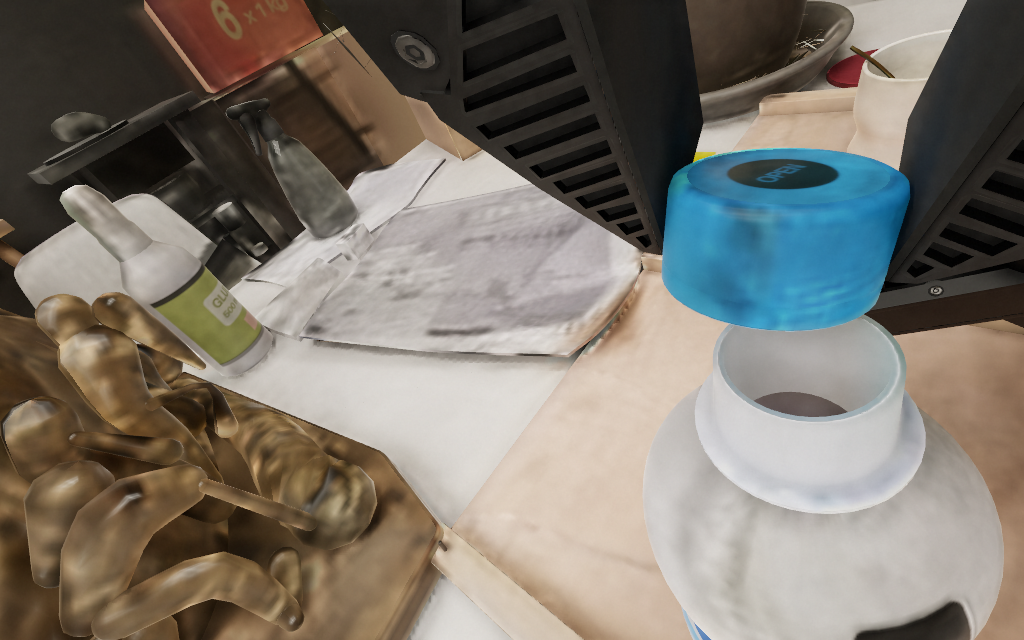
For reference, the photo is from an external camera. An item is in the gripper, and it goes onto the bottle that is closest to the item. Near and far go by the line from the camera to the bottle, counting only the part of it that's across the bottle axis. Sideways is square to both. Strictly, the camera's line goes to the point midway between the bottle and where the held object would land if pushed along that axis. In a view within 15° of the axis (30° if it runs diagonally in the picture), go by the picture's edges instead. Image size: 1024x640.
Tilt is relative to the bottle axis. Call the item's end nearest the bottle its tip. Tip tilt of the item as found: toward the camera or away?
As found, the tip is tilted 13° toward the camera.

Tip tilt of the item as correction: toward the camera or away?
As correction, the tip should be tilted 13° away from the camera.

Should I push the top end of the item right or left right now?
Left

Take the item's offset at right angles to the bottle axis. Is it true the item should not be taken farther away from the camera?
Yes

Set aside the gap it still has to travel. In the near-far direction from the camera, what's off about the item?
It's too far from the camera.

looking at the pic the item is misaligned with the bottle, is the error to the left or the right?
to the left

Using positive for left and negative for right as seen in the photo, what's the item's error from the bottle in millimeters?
+5.5 mm
